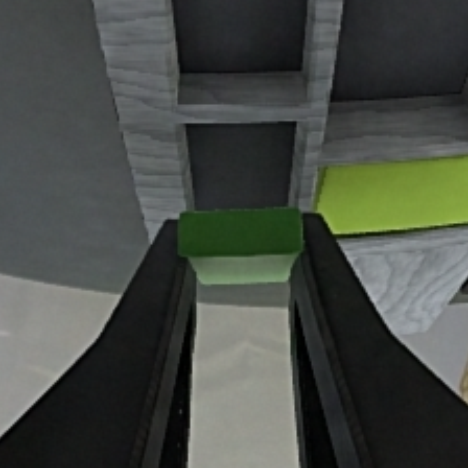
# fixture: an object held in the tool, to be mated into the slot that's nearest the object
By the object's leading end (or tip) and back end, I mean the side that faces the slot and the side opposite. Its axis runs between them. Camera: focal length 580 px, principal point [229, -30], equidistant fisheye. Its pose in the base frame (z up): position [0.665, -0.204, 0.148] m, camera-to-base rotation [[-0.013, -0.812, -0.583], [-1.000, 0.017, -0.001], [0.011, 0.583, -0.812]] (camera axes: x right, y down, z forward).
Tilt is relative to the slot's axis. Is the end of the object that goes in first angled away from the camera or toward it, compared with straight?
toward

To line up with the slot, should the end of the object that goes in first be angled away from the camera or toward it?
away

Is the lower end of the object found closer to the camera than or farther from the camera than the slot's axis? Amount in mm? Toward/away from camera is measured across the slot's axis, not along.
Closer, 0.1 mm

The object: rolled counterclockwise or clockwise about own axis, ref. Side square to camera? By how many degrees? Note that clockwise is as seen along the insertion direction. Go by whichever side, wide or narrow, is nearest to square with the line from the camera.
Counterclockwise, 0.5 deg

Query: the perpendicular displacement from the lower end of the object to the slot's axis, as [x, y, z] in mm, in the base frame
[-0.1, -0.3, 0.0]
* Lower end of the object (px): [241, 233]
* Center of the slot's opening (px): [242, 196]
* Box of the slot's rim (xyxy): [177, 122, 307, 248]
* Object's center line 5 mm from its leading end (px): [242, 259]
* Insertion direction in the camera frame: [-0.01, -0.58, 0.81]
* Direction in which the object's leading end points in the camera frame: [-0.03, -0.80, 0.60]
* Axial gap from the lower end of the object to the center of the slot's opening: 8.7 mm
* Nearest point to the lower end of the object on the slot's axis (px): [243, 234]
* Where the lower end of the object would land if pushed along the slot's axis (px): [240, 196]
